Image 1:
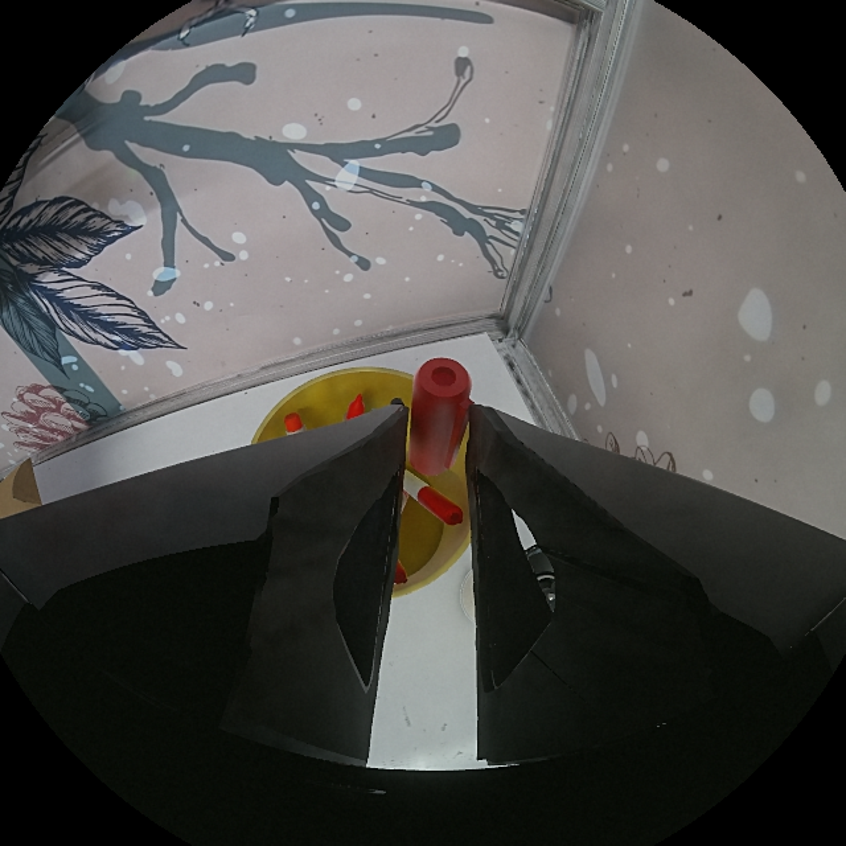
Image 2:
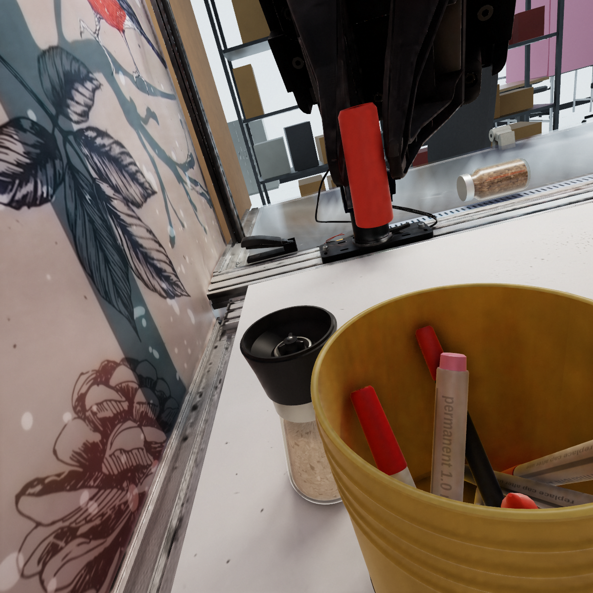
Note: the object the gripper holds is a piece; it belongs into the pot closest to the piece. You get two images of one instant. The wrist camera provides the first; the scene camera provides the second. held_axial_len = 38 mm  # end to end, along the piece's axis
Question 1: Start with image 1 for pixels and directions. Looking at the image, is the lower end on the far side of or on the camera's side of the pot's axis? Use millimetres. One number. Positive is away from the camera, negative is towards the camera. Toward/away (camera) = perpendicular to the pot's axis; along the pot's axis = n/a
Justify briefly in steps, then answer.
Image 1: lower end at x=430, y=455, pot at x=360, y=470
Image 2: lower end at x=374, y=221, pot at x=470, y=357
Let g be the gap along the axis, d the offset away from image 1's camera, and s the offset to the right in image 1
s ≈ 26.0 mm
In image 1 it looks -2.6 mm out along the axis: 0.35 g + 0.91 d - 0.22 s = -2.6
In image 2 it looks 48.3 mm out along the axis: 0.79 g - 0.6 d - 0.12 s = 48.3
Solving: g = 52.4 mm, d = -16.7 mm
Final answer: -16.7
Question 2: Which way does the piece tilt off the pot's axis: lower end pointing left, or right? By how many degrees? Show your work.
Lower end at x=430, y=455
30 mm back along its center line: x=440, y=398
If it were straight, that would be at x=441, y=404
The difference has a component of 0.2 px left
At about 4.43 px/mm, that's 0.2 / 4.43 = 0.0 mm
Its upper end leans asin(0.0 / 30) = 0° that way
Final answer: 0°
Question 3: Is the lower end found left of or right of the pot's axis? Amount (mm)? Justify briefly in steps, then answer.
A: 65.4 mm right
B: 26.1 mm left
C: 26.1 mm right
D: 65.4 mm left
Lower end at x=430, y=455, pot at x=360, y=470
Gap along the axis ≈ 52.0 mm
Pushed straight in, it lands at x=421, y=499
Its miss has a component of 57.4 px right
Scale that way ≈ 2.2 px/mm
Offset = 57.4 / 2.2 = 26.1 mm
Final answer: C
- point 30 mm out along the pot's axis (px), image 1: x=351, y=443
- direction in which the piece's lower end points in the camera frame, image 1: [-0.05, 0.51, 0.86]
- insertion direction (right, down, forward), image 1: [-0.06, 0.47, 0.88]
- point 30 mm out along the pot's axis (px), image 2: x=466, y=284
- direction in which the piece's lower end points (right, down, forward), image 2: [0.25, 0.85, 0.46]
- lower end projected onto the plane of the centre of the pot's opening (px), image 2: x=394, y=339
